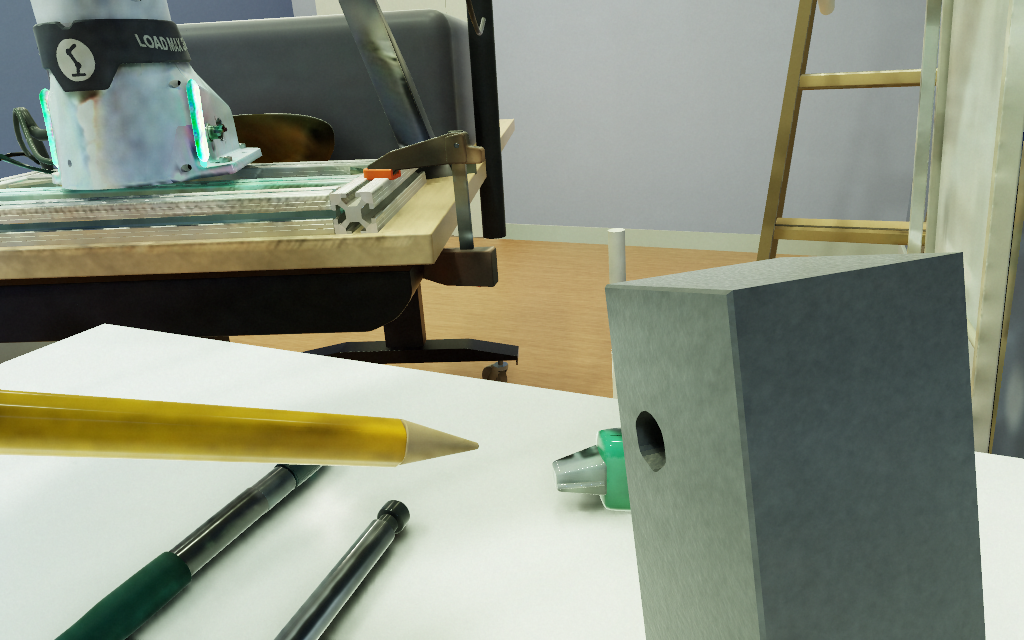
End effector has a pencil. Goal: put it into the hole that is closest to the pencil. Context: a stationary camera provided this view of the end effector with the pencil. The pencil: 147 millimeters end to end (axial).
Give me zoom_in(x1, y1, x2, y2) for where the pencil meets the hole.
zoom_in(160, 60, 740, 640)
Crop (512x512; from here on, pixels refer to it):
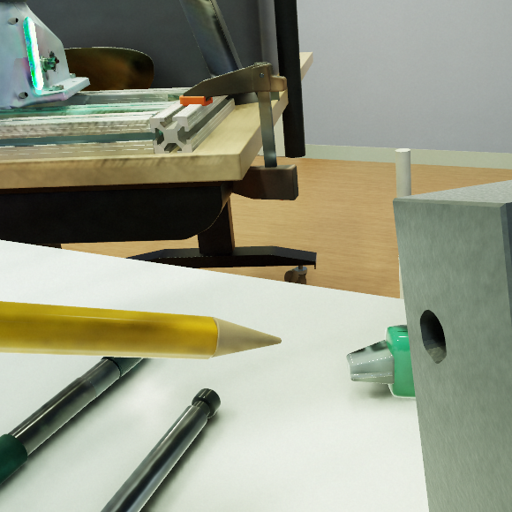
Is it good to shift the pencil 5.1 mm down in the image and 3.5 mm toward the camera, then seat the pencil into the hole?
Not yet. Swing the pencil's back end 12.2° down in the image and 20.1° away from the camera, pivoting on its leading end. Then make that move, and push it straight in.
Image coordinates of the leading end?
(281, 340)
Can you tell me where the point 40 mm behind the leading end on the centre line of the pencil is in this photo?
(45, 328)
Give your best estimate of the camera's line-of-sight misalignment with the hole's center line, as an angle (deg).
65.8°
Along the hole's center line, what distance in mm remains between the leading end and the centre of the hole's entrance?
27.6 mm
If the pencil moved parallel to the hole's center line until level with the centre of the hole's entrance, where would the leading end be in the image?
(418, 311)
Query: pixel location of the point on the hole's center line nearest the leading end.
(290, 368)
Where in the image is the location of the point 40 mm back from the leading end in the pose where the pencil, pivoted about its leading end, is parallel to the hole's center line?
(46, 390)
